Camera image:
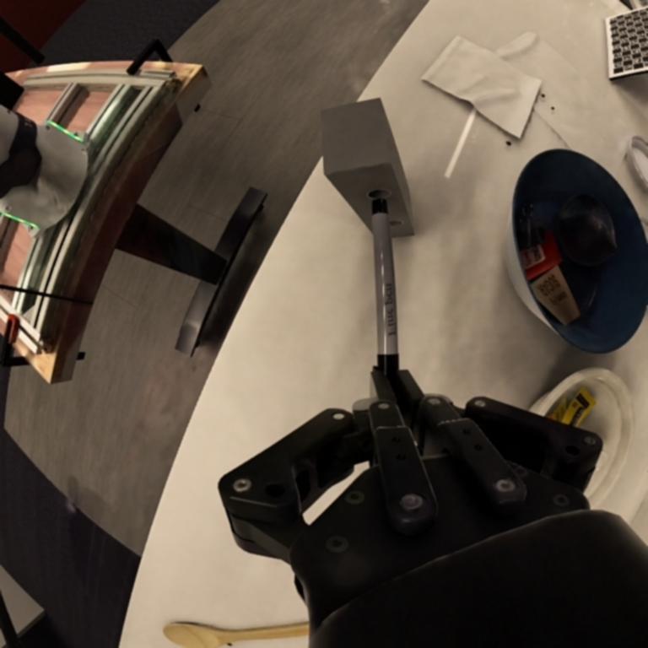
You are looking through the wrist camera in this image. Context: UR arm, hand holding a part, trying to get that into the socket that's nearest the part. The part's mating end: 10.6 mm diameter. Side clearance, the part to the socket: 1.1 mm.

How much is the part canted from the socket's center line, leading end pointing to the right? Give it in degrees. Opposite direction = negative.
1

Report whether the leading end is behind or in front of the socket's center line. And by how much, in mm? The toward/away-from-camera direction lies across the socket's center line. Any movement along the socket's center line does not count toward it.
Behind, 2.3 mm

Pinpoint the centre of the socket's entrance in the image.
(379, 194)

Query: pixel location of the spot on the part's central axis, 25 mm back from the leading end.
(382, 242)

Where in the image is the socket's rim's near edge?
(378, 189)

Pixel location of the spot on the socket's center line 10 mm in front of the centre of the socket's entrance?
(380, 210)

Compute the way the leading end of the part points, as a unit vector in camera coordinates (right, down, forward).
[-0.03, -1.00, 0.03]

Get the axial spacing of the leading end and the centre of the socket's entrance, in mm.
3.2 mm

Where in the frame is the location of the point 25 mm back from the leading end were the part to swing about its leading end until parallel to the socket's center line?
(383, 242)

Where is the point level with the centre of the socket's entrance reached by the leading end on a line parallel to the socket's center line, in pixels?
(378, 195)

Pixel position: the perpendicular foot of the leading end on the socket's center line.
(379, 199)
